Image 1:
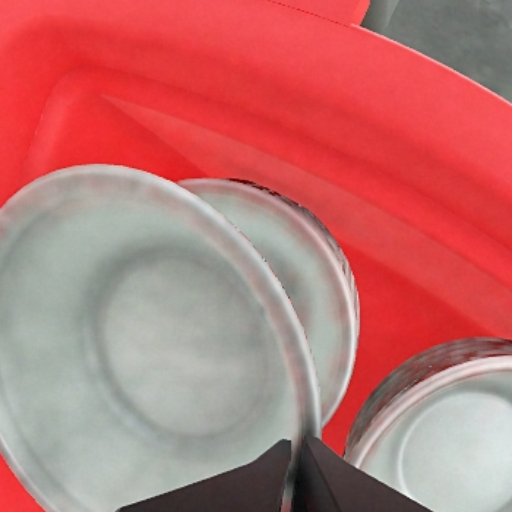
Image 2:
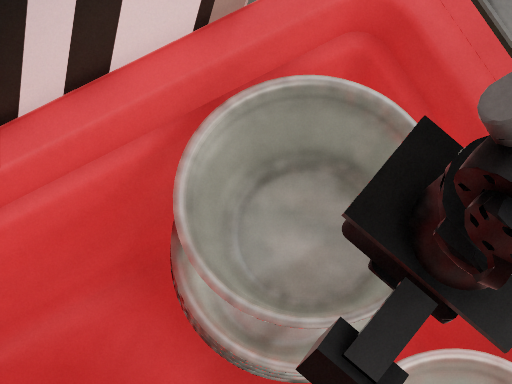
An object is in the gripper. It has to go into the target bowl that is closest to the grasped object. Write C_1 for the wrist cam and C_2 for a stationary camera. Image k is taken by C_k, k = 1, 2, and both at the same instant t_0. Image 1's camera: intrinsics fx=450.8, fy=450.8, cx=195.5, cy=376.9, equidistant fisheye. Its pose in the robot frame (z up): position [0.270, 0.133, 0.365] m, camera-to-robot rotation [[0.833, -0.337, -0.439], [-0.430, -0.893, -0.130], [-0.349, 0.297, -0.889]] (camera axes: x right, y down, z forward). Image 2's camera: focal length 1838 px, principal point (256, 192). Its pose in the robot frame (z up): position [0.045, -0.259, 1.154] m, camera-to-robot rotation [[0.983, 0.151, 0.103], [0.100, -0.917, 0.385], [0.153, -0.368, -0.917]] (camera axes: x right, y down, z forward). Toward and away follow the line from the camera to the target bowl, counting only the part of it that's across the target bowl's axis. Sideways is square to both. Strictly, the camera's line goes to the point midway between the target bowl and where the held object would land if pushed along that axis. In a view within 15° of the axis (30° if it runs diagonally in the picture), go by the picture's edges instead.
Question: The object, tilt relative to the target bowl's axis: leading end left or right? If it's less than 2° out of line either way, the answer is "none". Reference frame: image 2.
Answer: right

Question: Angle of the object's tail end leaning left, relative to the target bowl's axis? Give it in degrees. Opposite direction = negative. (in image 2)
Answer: 8
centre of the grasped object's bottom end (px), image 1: (177, 350)
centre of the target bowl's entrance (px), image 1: (198, 336)
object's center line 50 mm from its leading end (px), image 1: (102, 395)
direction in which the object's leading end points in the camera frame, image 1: [0.47, -0.35, 0.81]
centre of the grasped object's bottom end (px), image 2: (307, 234)
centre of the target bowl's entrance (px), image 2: (297, 250)
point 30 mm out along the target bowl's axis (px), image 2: (306, 232)
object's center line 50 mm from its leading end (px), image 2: (310, 200)
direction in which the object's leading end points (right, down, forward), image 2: [0.00, 0.39, 0.92]
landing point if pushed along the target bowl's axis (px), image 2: (299, 251)
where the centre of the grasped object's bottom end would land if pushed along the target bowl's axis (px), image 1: (200, 336)

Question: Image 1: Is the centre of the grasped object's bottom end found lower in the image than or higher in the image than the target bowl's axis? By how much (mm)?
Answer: 0 mm

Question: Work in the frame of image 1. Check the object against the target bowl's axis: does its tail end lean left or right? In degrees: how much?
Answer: left, 8°

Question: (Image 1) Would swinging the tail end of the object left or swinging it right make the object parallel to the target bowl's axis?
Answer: right
